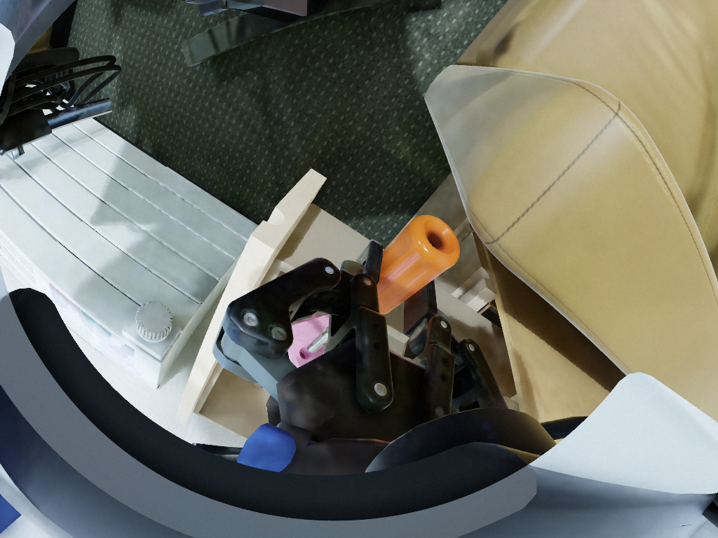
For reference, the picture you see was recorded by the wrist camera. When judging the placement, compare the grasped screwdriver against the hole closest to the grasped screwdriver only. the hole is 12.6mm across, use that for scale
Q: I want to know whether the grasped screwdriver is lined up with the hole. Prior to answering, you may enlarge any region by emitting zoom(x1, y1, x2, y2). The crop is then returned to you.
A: zoom(260, 290, 360, 390)
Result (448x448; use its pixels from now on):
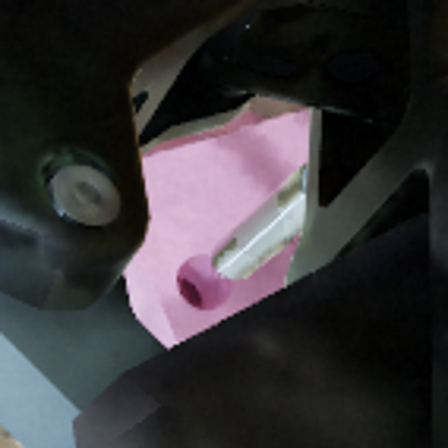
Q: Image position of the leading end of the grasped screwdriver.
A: [215, 273]
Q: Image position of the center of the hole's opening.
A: [204, 282]
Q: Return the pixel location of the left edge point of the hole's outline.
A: [176, 277]
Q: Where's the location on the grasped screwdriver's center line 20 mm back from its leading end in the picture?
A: [249, 245]
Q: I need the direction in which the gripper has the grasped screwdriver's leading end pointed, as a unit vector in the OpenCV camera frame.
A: [-0.45, 0.48, 0.75]
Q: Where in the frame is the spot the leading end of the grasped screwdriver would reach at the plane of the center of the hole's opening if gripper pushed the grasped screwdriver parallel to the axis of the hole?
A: [193, 289]
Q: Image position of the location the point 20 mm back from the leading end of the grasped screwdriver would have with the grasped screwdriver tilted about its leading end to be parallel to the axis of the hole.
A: [250, 247]
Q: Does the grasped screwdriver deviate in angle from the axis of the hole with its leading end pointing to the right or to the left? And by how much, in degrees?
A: 1.2° right
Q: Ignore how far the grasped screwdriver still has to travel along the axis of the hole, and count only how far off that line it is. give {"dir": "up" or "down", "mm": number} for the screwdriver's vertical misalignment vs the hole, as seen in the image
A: {"dir": "down", "mm": 2}
